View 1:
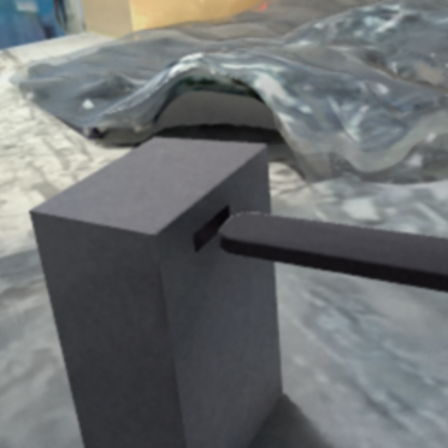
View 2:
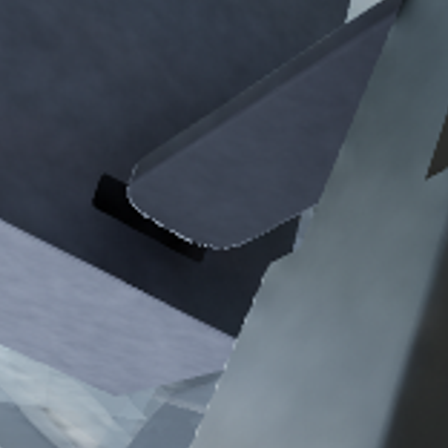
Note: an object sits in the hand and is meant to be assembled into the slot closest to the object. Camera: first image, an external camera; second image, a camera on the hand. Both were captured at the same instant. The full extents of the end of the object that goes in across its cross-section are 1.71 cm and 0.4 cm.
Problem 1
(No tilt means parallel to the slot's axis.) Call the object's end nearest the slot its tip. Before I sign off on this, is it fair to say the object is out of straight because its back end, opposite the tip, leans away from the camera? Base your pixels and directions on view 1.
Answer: Yes

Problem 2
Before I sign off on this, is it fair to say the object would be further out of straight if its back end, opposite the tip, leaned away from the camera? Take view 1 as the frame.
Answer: Yes

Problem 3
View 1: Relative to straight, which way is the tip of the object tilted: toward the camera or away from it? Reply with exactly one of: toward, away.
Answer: toward

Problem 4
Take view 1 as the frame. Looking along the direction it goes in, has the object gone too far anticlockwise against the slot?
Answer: No

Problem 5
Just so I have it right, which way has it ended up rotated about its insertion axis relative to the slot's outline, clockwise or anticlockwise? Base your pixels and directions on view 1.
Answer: Clockwise

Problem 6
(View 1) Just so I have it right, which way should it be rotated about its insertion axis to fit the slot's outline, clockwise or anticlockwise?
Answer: Anticlockwise
